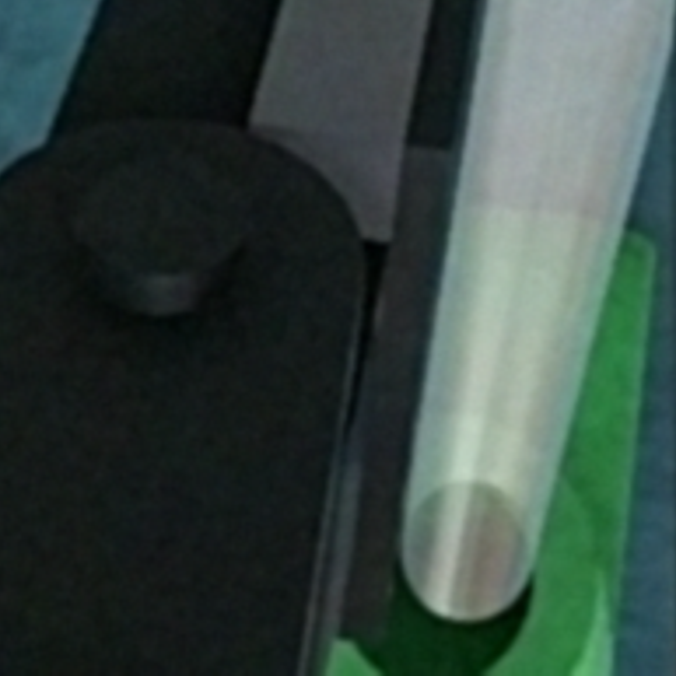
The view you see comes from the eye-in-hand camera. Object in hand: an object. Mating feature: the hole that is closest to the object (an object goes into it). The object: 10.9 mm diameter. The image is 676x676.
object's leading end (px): [468, 549]
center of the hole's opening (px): [435, 581]
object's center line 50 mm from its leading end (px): [507, 350]
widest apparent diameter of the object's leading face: 141 px
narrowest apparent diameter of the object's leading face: 131 px
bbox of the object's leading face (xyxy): [403, 480, 533, 620]
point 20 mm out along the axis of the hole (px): [413, 524]
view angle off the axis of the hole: 13°
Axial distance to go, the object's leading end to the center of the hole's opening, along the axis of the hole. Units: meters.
Can't tell exactly when looking along the axis: about 0.0000 to 0.0190 m. A side view would settle it.
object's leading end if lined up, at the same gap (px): [431, 569]
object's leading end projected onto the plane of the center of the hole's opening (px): [472, 561]
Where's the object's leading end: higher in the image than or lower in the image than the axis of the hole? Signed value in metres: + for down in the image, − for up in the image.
-0.0016
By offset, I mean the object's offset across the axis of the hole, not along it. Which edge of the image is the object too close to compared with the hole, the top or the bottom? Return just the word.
top
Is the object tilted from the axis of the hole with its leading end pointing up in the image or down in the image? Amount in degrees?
down, 2°
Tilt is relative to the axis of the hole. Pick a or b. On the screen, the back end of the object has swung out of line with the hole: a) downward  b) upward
b
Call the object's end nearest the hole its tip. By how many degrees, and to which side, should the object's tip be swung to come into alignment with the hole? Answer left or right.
7 degrees, right
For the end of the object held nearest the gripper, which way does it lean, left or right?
right
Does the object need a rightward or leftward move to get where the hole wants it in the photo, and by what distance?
Leftward, 3.0 mm
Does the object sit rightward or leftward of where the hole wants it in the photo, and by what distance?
Rightward, 3.0 mm
